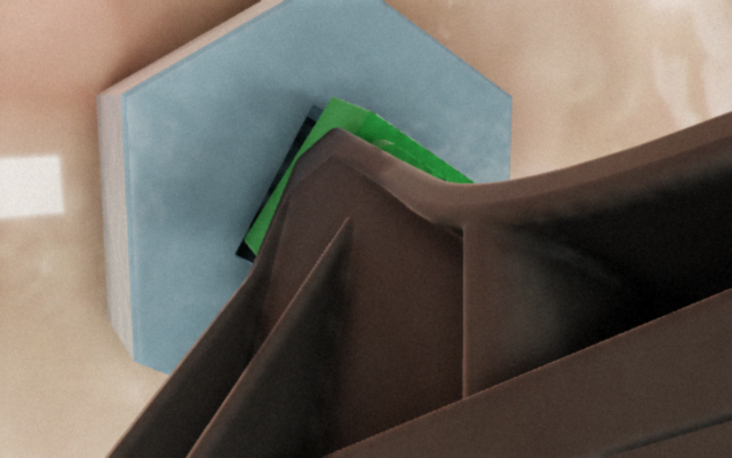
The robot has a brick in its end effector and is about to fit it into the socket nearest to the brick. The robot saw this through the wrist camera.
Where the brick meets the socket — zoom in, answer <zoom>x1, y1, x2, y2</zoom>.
<zoom>60, 0, 490, 430</zoom>
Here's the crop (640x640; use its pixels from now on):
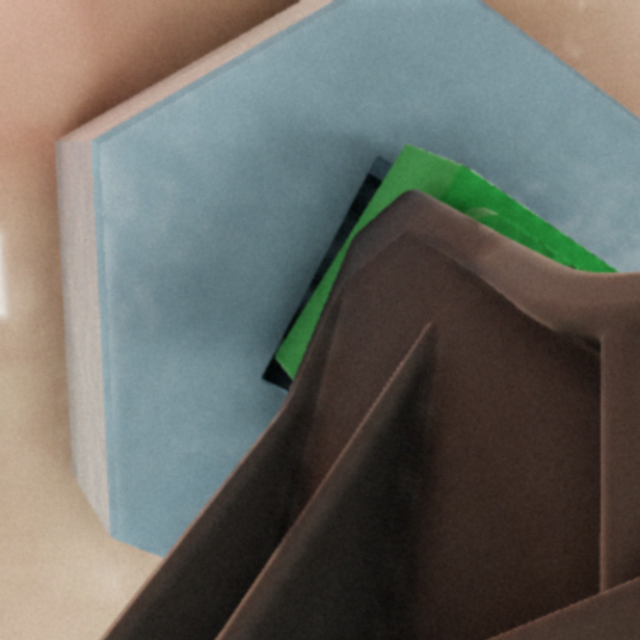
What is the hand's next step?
Tilt the brick's tail end 9° toward the top of the picture, pivoting on its leading end. Shift the brick 2.5 mm toward the bottom of the picture. Then push it straight in.
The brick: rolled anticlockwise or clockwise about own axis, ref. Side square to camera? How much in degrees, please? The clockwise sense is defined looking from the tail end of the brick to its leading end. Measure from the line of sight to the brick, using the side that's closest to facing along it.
anticlockwise, 4°
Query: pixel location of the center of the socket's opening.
(420, 323)
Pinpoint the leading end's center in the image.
(436, 309)
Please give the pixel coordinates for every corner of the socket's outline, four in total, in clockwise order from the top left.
(377, 154), (563, 271), (459, 478), (259, 381)
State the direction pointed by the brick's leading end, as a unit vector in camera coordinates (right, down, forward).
[-0.37, -0.28, 0.88]
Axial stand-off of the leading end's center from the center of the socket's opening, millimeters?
3.2 mm
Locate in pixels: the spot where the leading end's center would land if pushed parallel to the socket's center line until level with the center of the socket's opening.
(426, 306)
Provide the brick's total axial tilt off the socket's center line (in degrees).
9°
